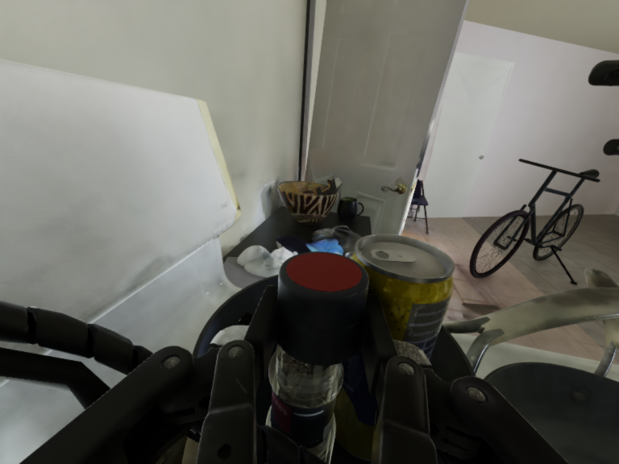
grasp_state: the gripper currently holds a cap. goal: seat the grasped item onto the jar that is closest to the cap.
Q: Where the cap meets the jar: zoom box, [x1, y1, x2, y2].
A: [220, 190, 420, 390]
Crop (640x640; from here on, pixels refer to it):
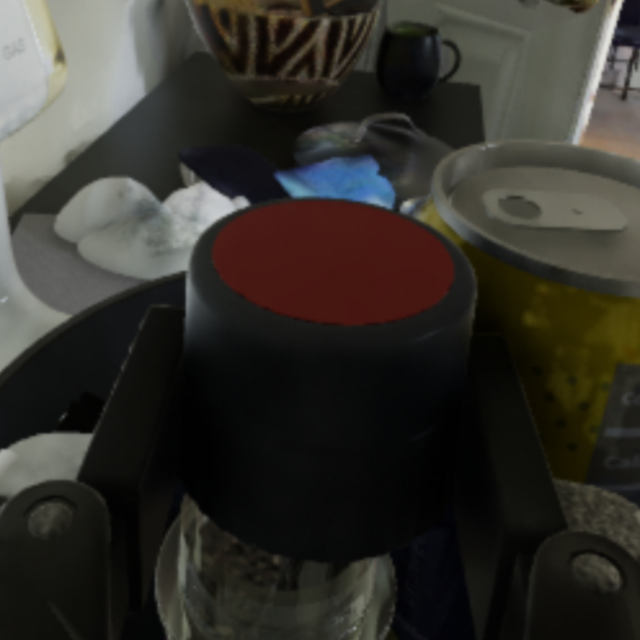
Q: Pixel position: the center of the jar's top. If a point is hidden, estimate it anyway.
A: (281, 512)
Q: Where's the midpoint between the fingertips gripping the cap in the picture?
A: (321, 367)
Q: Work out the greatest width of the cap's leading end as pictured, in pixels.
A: 286 px
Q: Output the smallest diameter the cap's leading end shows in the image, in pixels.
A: 207 px
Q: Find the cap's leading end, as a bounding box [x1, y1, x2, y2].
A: [173, 356, 457, 564]
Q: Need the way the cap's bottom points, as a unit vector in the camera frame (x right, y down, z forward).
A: [-0.06, 0.93, 0.36]
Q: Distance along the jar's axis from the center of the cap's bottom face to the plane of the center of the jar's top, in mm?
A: 15.3 mm
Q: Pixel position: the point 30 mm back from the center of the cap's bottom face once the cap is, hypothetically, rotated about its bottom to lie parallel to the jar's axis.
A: (333, 280)
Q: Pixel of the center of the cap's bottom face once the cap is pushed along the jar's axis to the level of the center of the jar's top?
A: (307, 515)
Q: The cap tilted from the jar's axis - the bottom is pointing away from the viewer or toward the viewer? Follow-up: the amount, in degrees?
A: Toward, 1.3 degrees
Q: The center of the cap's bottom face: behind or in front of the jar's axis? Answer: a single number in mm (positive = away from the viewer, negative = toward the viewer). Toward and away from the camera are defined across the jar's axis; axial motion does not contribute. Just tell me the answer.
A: 0.0
